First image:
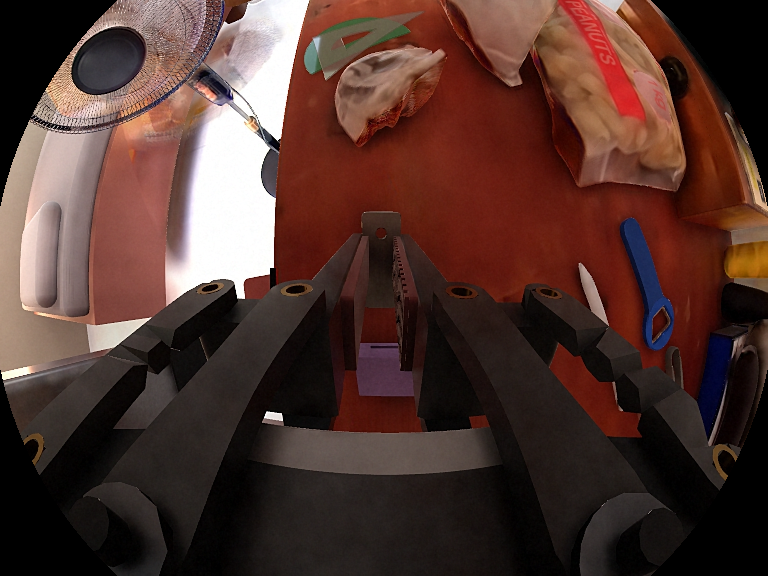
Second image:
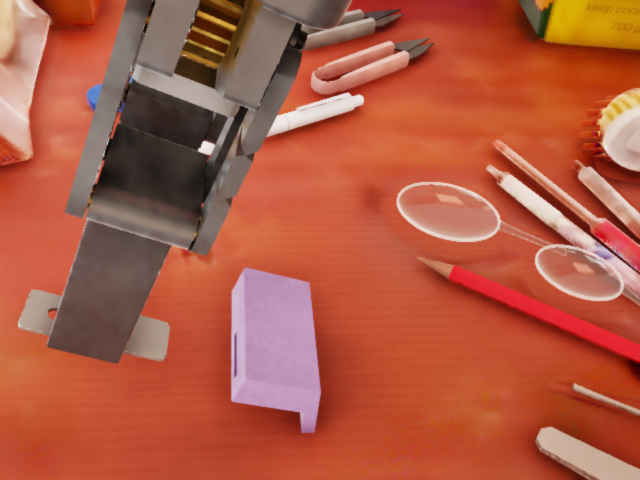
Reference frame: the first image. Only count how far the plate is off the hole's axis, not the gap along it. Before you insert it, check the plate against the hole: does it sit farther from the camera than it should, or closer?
Closer

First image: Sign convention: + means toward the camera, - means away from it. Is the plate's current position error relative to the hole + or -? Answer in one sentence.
The error is +.

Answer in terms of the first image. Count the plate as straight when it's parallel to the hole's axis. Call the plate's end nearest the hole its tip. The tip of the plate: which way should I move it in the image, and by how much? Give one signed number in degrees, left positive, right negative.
-3°

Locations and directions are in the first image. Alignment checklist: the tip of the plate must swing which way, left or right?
right

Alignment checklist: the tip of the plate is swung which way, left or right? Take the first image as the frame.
left

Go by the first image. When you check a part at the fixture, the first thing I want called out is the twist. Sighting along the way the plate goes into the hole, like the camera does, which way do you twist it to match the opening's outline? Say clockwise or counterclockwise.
clockwise

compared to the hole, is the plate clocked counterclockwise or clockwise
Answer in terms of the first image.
counterclockwise

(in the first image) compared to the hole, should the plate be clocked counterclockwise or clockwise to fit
clockwise

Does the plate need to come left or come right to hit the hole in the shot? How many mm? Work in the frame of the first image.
Right, 2.3 mm

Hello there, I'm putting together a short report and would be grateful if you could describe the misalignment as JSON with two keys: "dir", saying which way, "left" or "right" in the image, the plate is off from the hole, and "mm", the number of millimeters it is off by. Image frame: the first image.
{"dir": "left", "mm": 2.3}
